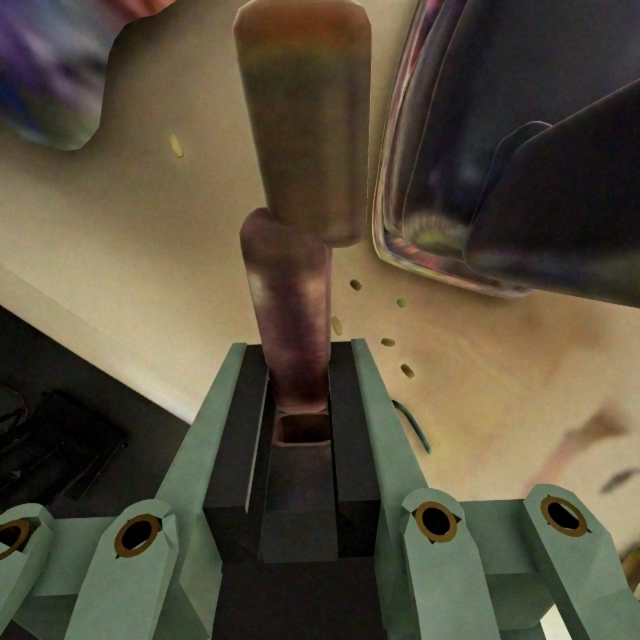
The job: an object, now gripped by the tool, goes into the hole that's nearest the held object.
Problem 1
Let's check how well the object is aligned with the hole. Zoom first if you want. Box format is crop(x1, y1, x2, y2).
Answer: crop(180, 160, 490, 470)
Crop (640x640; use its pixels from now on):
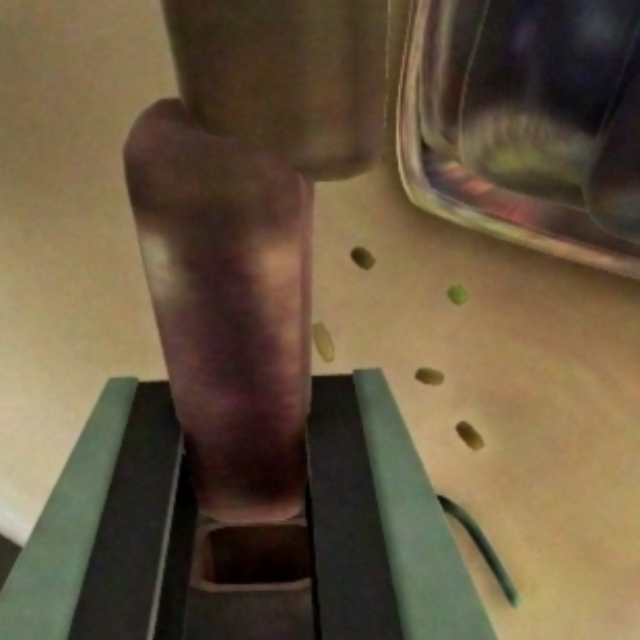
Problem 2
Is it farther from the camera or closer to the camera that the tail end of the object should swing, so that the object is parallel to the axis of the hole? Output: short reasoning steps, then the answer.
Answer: If it were straight, the object would be seen about 37° from end-on
It's seen about 29° from end-on
Its tail end leans 37 - 29 = 8° closer to the camera, so its leading end points farther from the camera
=> Farther
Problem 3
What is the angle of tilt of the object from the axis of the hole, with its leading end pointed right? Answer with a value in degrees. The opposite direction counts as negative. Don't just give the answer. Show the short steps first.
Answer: Leading end at (257, 504)
50 mm back along its center line: (233, 286)
If it were straight, that would be at (245, 250)
The difference has a component of 13.9 px left
At about 8.46 px/mm, that's 13.9 / 8.46 = 1.6 mm
Its tail end leans asin(1.6 / 50) = 2° that way, so its leading end points right
=> 2
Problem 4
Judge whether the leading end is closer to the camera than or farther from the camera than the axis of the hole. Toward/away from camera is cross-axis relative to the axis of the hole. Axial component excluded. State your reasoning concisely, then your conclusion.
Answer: Leading end at (257, 504), hole at (258, 553)
Gap along the axis ≈ 11.2 mm
Pushed straight in, it lands at (258, 543)
Its miss has a component of 10.3 px farther from the camera
Scale that way ≈ 4.92 px/mm
Offset = 10.3 / 4.92 = 2.1 mm
=> Farther
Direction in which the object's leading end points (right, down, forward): [0.02, 0.69, 0.73]
